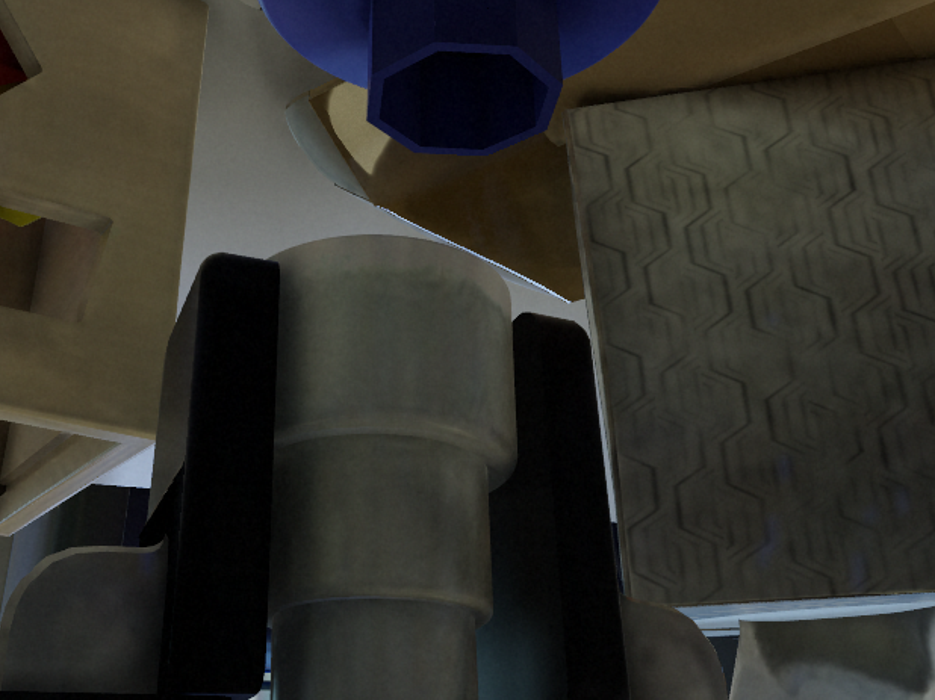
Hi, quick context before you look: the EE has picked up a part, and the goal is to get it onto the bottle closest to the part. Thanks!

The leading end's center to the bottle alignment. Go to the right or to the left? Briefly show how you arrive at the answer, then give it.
Leading end at (373, 302), bottle at (461, 104)
Gap along the axis ≈ 24.7 mm
Pushed straight on, it lands at (377, 100)
Its miss has a component of 84.3 px to the left
Scale that way ≈ 9.01 px/mm
Offset = 84.3 / 9.01 = 9.4 mm
Answer: Right

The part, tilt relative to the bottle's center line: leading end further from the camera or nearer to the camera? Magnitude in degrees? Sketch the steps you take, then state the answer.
If it were straight, the part would be seen about 65° from end-on
It's seen about 63° from end-on
Its tail end leans 65 - 63 = 2° nearer to the camera, so its leading end points further from the camera
Answer: Further, 2°

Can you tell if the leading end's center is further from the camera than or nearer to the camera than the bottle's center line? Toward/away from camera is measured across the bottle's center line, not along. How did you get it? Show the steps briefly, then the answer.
Leading end at (373, 302), bottle at (461, 104)
Gap along the axis ≈ 24.7 mm
Pushed straight on, it lands at (377, 100)
Its miss has a component of 4.3 px nearer to the camera
Scale that way ≈ 5.23 px/mm
Offset = 4.3 / 5.23 = 0.8 mm
Answer: Nearer

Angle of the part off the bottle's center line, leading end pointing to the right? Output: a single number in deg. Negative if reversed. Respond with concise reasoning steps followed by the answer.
Leading end at (373, 302)
30 mm back along its center line: (371, 606)
If it were straight, that would be at (367, 609)
The difference has a component of 4.8 px to the right
At about 11.35 px/mm, that's 4.8 / 11.35 = 0.4 mm
Its tail end leans asin(0.4 / 30) = 1° that way, so its leading end points to the left
Answer: -1

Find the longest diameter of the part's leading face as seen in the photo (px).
272 px

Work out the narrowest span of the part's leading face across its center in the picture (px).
126 px

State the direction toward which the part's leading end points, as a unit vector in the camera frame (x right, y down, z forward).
[0.01, -0.87, 0.49]

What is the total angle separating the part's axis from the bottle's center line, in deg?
3°
